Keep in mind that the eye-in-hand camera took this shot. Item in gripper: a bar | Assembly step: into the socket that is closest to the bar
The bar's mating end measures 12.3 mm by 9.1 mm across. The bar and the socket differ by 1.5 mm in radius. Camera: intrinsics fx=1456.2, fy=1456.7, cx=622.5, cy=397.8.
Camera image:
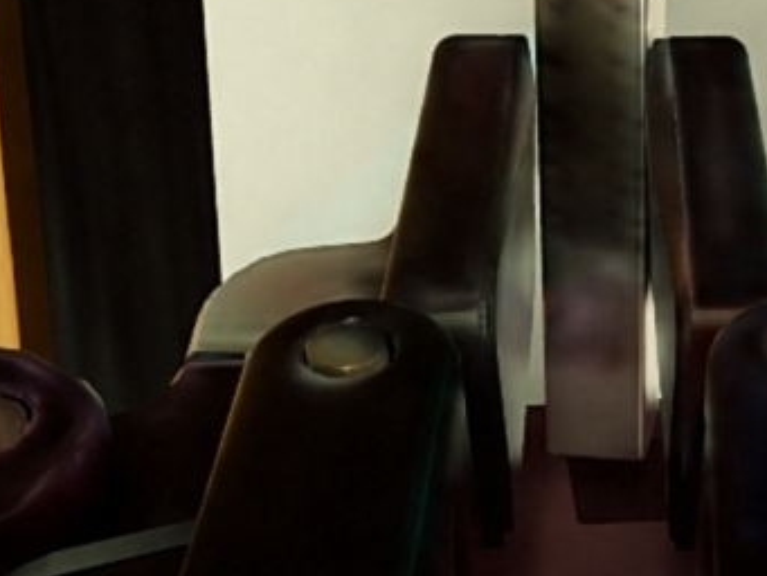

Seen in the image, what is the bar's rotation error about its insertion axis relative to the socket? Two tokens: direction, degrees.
clockwise 14
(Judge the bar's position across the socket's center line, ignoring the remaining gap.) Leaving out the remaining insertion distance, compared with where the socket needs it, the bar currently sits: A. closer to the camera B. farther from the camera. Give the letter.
B
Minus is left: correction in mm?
3.1 mm
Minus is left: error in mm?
-3.1 mm
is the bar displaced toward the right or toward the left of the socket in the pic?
toward the left
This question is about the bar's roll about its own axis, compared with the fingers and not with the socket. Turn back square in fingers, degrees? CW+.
-8°
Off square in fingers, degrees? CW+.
+8°
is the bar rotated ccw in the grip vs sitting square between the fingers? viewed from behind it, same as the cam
no
